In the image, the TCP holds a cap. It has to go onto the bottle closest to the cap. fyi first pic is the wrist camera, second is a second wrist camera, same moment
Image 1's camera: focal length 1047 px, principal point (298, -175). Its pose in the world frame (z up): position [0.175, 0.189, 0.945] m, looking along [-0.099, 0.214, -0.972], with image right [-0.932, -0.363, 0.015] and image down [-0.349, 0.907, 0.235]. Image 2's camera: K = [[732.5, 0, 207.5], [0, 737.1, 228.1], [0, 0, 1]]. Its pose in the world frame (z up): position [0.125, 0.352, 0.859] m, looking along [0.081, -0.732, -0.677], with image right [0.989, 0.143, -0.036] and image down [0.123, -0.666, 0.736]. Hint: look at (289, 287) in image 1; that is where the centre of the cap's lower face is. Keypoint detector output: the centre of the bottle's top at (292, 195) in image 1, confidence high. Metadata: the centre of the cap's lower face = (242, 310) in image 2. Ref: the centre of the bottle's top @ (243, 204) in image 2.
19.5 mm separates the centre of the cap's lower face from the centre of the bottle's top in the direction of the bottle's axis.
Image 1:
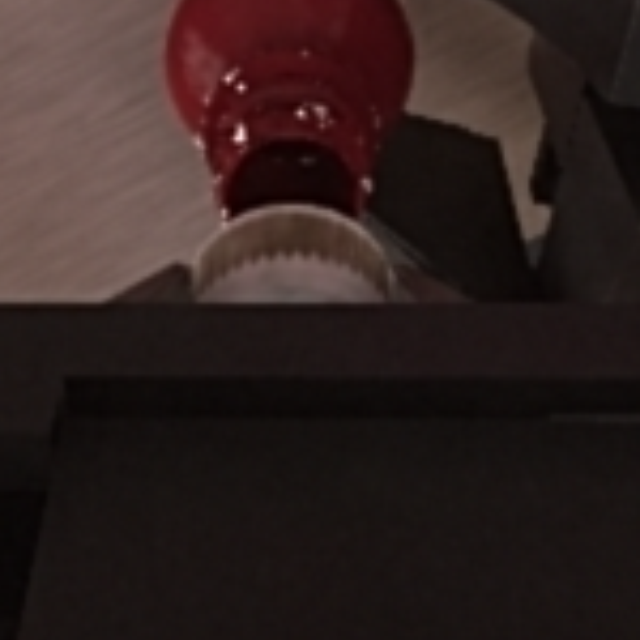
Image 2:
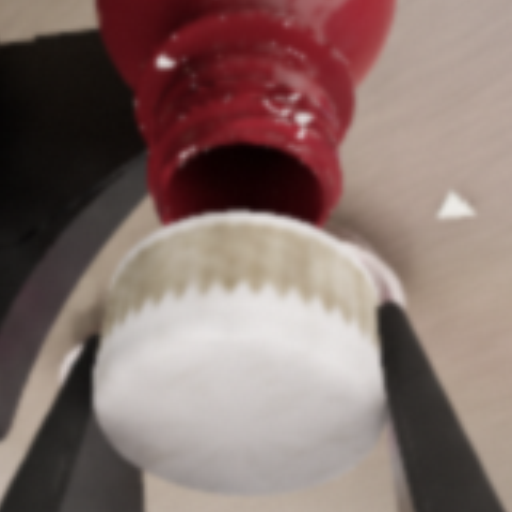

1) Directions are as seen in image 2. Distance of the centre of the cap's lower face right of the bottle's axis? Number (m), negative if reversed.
0.0000
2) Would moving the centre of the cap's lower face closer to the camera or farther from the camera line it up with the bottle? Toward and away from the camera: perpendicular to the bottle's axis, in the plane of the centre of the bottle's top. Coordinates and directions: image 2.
farther
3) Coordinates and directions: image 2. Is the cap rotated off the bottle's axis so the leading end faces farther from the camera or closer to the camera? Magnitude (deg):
farther, 5.0°
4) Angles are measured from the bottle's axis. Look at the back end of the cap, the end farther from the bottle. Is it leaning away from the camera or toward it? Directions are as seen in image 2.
Toward it
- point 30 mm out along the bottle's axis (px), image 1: (294, 320)
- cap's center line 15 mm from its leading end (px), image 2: (237, 426)
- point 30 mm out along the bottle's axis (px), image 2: (242, 406)
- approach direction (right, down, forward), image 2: [0.04, -0.74, 0.68]
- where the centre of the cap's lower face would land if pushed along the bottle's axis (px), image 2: (242, 189)
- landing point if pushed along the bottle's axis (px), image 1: (288, 209)
